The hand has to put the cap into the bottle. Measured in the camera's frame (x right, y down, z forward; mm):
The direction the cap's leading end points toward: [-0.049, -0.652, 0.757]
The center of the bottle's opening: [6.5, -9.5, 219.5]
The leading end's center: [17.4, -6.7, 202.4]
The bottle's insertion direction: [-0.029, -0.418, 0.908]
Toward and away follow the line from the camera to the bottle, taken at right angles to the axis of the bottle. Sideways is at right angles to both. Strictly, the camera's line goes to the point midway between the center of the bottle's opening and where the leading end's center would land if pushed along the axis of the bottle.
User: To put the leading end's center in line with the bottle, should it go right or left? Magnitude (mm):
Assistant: 11.2 mm left
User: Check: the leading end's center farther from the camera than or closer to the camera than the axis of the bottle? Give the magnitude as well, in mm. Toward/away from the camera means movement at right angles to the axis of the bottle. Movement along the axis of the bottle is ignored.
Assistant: 2.3 mm closer
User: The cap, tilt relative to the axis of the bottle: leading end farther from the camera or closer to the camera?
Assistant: closer
